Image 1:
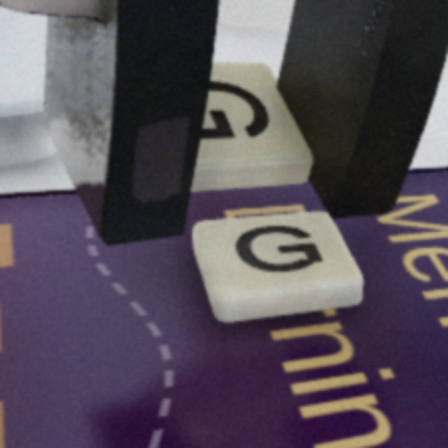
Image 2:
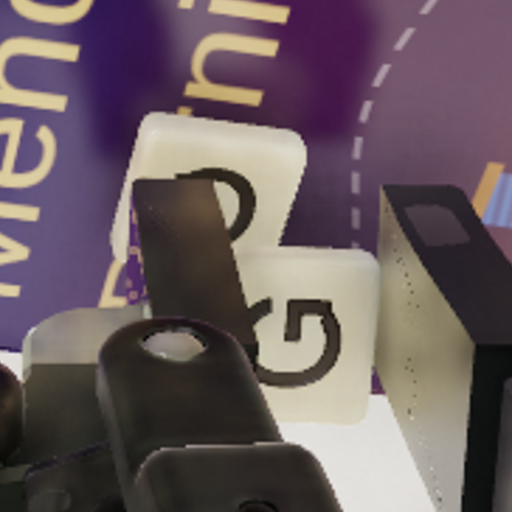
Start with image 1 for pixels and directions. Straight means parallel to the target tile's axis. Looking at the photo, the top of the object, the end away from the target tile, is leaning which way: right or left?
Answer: right
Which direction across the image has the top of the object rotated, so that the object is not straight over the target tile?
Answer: Right
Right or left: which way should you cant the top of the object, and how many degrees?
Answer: Left, 10 degrees
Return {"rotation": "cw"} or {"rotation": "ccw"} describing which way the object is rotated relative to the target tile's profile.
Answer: {"rotation": "ccw"}
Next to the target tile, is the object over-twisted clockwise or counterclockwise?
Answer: counterclockwise
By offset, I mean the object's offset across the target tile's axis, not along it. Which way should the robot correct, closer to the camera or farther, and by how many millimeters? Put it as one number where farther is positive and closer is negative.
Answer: -3 mm
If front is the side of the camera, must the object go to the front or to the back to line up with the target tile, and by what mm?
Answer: To the front, 3 mm.
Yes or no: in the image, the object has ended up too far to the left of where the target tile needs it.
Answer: Yes
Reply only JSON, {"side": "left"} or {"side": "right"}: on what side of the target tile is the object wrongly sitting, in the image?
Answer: {"side": "left"}
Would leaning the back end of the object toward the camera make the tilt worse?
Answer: Yes
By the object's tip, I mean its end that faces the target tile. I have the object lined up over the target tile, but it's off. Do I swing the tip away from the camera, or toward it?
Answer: Toward the camera.
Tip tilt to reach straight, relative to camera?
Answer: 16° toward the camera.
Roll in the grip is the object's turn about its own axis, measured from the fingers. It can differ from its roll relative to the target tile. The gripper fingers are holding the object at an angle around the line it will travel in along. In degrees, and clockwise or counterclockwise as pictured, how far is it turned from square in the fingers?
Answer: 2 degrees, clockwise
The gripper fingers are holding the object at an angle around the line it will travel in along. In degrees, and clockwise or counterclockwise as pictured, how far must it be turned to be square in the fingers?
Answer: 2 degrees, counterclockwise
